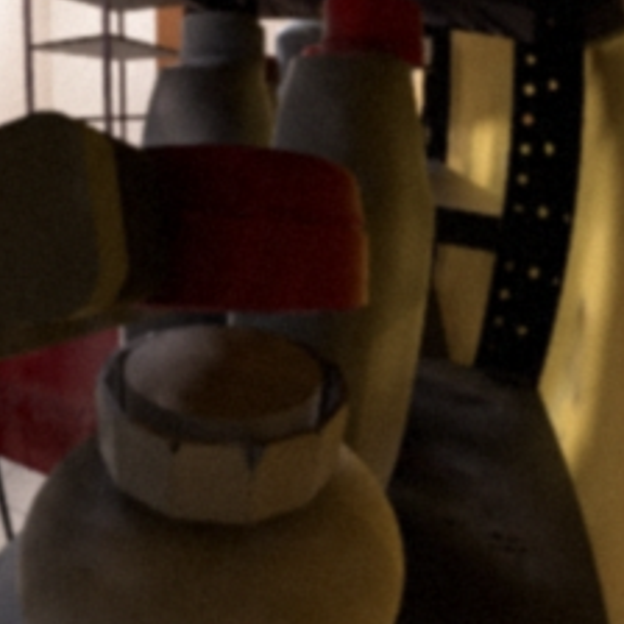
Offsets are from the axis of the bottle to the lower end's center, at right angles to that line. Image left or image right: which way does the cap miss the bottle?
Image left
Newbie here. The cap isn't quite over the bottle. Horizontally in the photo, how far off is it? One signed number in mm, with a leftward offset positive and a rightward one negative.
+2.0 mm
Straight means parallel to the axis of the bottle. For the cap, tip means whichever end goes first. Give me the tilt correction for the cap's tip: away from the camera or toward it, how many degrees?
Away from the camera, 15°
